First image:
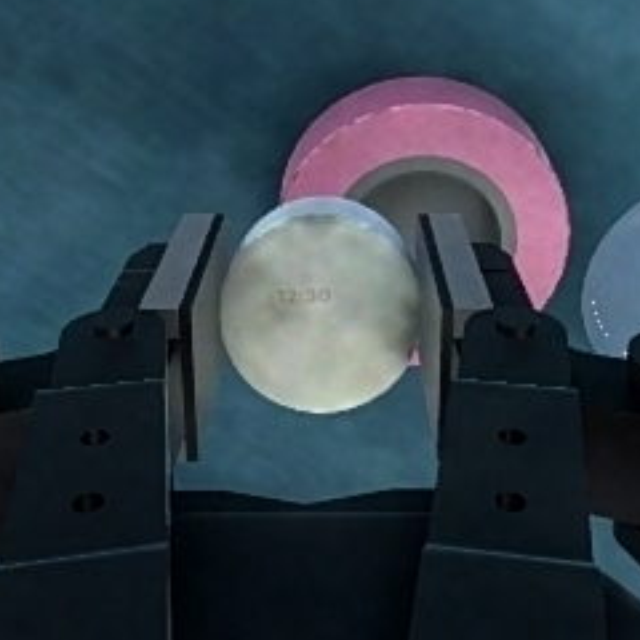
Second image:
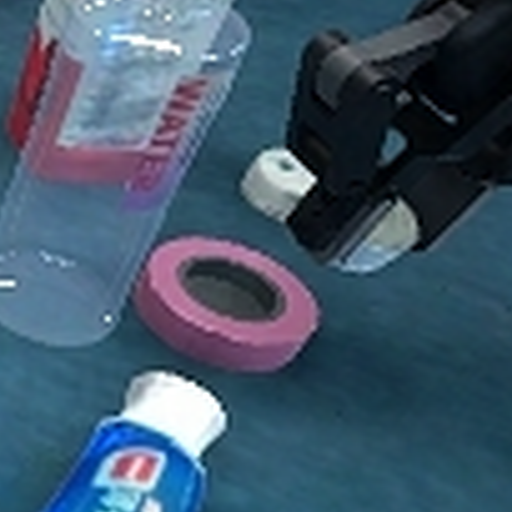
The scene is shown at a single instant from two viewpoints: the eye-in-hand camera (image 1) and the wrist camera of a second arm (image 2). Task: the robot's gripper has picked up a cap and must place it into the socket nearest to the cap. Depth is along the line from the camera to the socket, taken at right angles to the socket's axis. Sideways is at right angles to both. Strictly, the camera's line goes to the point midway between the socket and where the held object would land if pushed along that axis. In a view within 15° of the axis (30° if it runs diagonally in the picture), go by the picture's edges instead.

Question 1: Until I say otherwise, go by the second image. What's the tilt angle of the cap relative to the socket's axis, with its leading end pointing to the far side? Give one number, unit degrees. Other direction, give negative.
9

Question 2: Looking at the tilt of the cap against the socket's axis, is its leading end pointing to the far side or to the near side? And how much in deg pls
9° to the far side

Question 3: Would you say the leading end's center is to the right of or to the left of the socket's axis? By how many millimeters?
20.8 mm right

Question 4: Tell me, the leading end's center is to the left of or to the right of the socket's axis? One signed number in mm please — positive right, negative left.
20.8

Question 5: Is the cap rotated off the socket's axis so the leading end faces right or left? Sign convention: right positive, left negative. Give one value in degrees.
-13

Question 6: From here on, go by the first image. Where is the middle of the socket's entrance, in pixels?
[422, 243]

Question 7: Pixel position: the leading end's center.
[323, 287]

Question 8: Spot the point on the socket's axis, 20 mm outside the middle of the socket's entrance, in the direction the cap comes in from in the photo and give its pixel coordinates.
[429, 292]

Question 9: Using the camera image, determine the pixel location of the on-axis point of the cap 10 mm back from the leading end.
[321, 303]

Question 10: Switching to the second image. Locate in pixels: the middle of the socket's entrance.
[230, 287]

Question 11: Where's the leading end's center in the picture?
[339, 237]

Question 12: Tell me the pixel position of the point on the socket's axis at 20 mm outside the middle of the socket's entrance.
[251, 254]

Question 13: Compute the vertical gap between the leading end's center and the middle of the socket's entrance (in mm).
37.5

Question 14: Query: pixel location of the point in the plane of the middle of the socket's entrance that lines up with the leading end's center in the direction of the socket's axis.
[294, 301]

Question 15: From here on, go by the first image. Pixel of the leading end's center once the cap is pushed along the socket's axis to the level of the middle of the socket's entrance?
[327, 193]
